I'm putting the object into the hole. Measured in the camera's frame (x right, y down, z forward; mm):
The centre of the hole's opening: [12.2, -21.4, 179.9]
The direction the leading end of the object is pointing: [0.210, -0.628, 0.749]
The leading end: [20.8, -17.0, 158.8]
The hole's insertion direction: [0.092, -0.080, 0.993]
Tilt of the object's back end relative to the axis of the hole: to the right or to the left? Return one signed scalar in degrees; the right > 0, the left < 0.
-8
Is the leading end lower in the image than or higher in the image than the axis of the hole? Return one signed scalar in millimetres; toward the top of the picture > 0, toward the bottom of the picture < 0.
-2.7
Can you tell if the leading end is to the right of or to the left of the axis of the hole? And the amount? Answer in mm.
10.6 mm right
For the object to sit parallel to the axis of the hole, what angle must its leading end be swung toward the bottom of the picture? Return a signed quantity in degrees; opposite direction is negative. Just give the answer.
34
